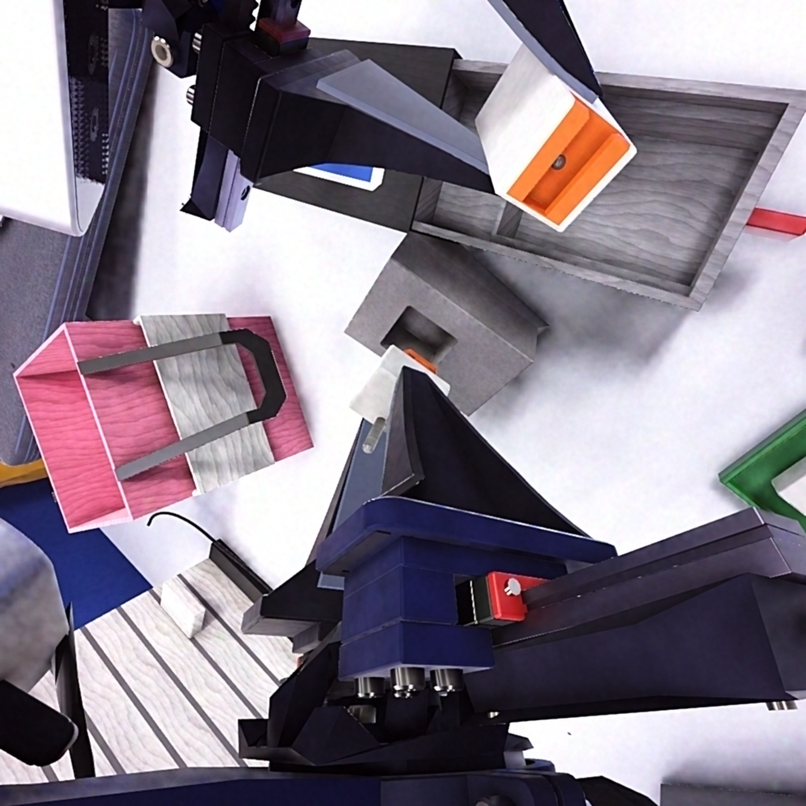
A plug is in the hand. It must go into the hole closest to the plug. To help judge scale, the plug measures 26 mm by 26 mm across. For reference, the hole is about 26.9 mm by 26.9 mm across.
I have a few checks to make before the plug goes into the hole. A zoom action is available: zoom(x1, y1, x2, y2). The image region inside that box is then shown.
zoom(270, 220, 560, 510)
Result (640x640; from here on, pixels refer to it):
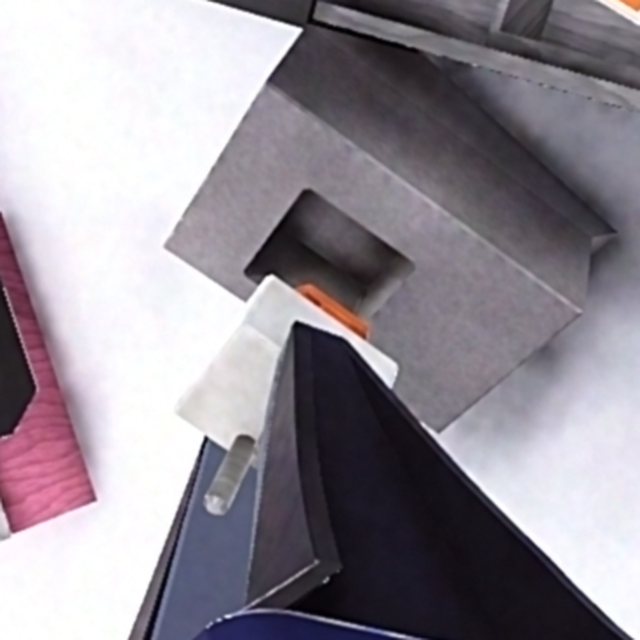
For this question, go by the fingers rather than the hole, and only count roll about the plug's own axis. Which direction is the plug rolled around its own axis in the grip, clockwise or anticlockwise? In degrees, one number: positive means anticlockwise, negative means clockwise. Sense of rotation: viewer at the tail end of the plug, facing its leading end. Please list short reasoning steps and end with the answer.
Across its leading end, its midline runs from (270, 313) to (344, 366)
Square in the fingers, that would run from (269, 314) to (345, 365)
So it's rolled about 2° clockwise
Final answer: -2
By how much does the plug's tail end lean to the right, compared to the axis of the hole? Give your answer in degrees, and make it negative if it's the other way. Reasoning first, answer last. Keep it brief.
Leading end at (307, 340)
30 mm back along its center line: (251, 457)
If it were straight, that would be at (254, 459)
The difference has a component of 4.1 px to the left
At about 6.58 px/mm, that's 4.1 / 6.58 = 0.6 mm
Its tail end leans asin(0.6 / 30) = 1° that way, so its leading end points to the right
Final answer: -1
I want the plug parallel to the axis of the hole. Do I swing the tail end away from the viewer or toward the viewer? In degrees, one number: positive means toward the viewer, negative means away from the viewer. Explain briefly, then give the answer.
If it were straight, the plug would be seen about 41° from end-on
It's seen about 41° from end-on
Its tail end leans 41 - 41 = 0°
Final answer: 0
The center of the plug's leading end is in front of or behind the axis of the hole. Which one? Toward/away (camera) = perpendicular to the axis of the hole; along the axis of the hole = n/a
in front
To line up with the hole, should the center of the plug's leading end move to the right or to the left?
left
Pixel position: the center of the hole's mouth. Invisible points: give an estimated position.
(326, 269)
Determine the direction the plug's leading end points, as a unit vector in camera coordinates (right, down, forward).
[0.30, -0.64, 0.71]
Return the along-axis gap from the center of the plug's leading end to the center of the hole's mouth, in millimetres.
30.2 mm
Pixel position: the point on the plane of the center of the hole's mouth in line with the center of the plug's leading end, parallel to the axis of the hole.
(348, 247)
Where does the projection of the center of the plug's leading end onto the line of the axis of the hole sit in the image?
(284, 362)
